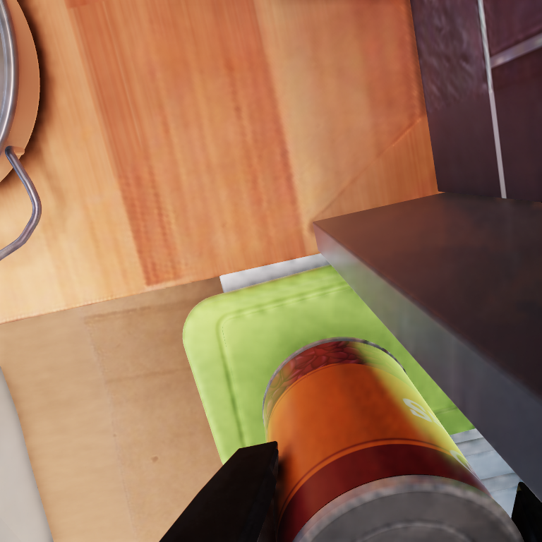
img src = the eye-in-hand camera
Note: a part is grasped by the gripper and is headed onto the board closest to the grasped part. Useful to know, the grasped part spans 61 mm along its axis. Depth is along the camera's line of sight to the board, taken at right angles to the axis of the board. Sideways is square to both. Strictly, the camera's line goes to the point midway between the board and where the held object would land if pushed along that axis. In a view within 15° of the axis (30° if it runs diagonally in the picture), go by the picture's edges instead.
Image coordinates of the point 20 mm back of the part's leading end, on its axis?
[352, 447]

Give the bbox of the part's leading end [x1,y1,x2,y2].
[262, 336, 411, 470]

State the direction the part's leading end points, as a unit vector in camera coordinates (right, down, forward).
[-0.07, -0.27, 0.96]

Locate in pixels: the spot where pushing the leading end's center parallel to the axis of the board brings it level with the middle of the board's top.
[323, 367]

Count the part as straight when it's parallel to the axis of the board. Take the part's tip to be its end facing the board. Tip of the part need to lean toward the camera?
No

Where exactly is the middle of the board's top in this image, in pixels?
[379, 359]

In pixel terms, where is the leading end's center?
[337, 405]

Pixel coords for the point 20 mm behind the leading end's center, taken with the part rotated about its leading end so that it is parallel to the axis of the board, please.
[351, 442]

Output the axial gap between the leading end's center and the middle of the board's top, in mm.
29

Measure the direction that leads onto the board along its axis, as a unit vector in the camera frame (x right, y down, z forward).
[-0.04, -0.20, 0.98]
